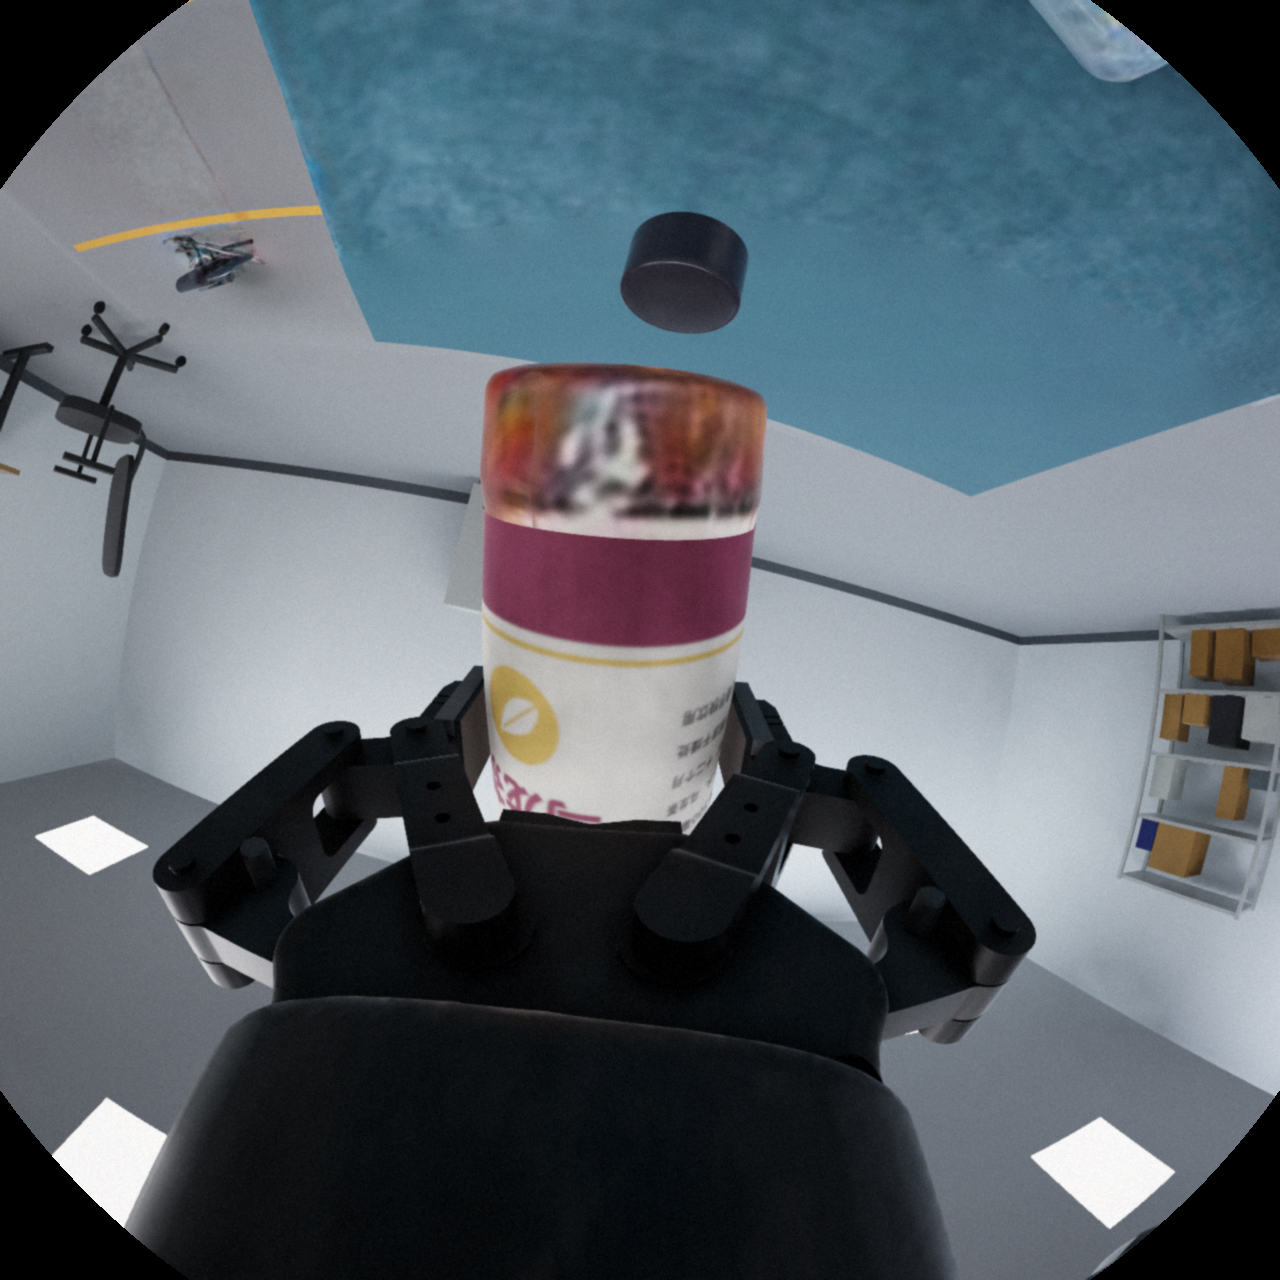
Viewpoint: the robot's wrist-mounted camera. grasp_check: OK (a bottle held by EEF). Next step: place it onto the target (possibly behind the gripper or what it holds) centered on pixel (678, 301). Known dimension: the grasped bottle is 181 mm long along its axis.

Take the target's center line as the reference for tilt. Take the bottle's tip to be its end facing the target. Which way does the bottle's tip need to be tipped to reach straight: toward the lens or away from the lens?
Away from the lens, by 26°.

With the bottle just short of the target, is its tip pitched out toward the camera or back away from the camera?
Out toward the camera

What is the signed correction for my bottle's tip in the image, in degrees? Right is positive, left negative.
9°

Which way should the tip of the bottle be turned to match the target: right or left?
Right

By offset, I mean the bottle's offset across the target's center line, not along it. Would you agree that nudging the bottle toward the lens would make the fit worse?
Yes

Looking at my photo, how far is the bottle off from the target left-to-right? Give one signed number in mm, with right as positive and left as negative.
-8 mm
